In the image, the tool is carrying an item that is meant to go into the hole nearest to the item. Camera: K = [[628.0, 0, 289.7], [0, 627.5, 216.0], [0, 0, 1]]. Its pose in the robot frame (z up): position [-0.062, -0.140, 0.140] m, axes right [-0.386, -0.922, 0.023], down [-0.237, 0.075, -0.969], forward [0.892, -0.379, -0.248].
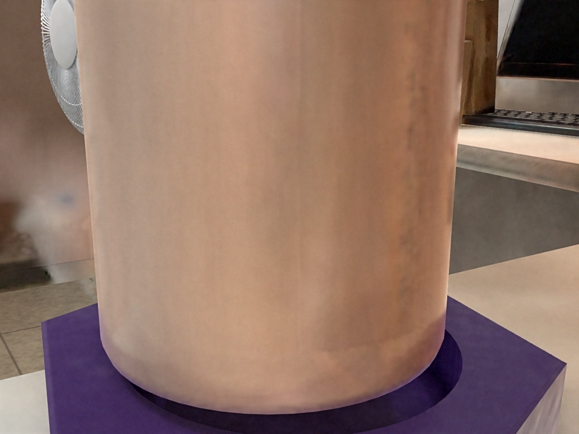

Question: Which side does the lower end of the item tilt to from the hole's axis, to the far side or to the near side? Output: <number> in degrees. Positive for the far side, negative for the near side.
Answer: 0
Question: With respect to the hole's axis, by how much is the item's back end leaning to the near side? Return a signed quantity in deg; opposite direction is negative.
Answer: 0
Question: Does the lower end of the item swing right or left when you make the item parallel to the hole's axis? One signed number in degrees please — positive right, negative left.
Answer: -1
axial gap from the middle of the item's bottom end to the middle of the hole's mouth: 5 mm
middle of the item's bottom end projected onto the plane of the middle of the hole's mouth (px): [273, 346]
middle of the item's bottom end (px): [273, 329]
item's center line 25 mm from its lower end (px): [273, 232]
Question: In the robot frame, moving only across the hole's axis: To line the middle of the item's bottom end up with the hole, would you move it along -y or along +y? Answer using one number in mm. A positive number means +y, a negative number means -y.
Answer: -6
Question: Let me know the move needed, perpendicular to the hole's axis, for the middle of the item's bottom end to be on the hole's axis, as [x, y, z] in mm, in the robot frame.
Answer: [2.1, -5.6, 0.0]
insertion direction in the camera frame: [-0.02, 0.97, 0.25]
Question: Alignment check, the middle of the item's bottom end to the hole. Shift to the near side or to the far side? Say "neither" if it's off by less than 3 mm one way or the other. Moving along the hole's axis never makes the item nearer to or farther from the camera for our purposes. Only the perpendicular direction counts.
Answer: far side
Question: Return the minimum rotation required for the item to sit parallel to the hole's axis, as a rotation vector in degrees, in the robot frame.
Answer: [1, 0, 0]
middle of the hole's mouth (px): [291, 339]
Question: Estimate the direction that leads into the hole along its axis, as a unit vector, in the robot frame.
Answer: [0.00, 0.00, -1.00]
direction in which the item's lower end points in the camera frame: [0.00, 0.97, 0.25]
